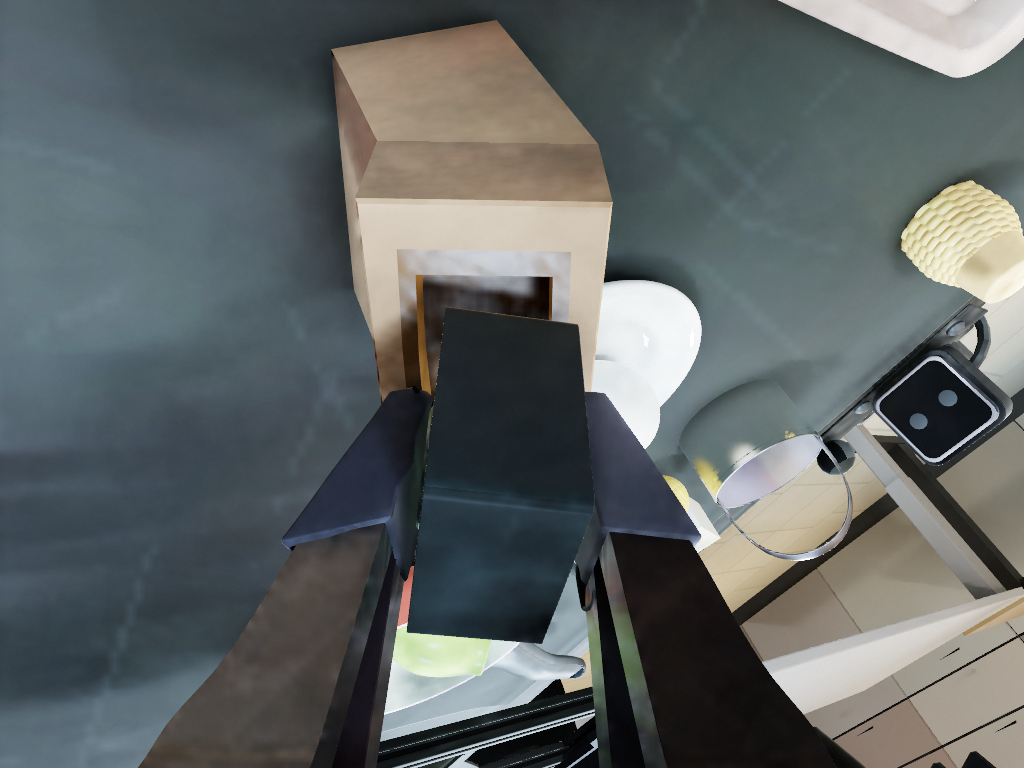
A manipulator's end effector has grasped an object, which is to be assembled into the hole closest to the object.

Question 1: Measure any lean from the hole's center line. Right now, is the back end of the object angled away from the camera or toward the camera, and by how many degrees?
Away from the camera, 4 degrees

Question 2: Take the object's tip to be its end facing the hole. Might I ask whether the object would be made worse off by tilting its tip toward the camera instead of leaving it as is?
Yes

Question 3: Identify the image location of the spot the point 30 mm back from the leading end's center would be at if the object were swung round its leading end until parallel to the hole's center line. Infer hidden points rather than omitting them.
(492,529)

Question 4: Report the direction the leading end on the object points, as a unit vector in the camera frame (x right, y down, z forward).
[0.01, -0.69, 0.73]

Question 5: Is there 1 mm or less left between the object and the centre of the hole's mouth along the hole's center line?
No

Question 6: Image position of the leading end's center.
(496,393)

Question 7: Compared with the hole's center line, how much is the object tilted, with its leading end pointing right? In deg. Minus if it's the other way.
0

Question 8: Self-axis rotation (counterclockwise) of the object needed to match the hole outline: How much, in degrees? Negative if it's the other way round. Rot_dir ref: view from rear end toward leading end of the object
+8

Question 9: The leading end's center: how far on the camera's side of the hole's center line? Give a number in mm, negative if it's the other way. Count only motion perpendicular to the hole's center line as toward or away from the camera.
-2

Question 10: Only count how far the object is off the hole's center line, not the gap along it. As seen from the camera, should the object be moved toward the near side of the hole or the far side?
near

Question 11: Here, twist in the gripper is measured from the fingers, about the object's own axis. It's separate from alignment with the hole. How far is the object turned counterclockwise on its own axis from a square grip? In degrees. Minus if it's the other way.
-7

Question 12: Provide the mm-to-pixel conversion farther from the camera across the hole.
4.4

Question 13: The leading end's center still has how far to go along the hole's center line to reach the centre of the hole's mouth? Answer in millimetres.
5 mm

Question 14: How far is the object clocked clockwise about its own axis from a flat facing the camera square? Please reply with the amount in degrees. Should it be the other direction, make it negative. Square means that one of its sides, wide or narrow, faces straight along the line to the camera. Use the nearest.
+7

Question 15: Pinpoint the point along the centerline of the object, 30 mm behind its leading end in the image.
(491,538)

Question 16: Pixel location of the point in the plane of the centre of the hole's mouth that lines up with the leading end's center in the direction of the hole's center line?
(496,375)

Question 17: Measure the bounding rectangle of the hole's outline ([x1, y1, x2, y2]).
[412, 274, 555, 446]

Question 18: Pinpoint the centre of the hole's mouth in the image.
(485,368)
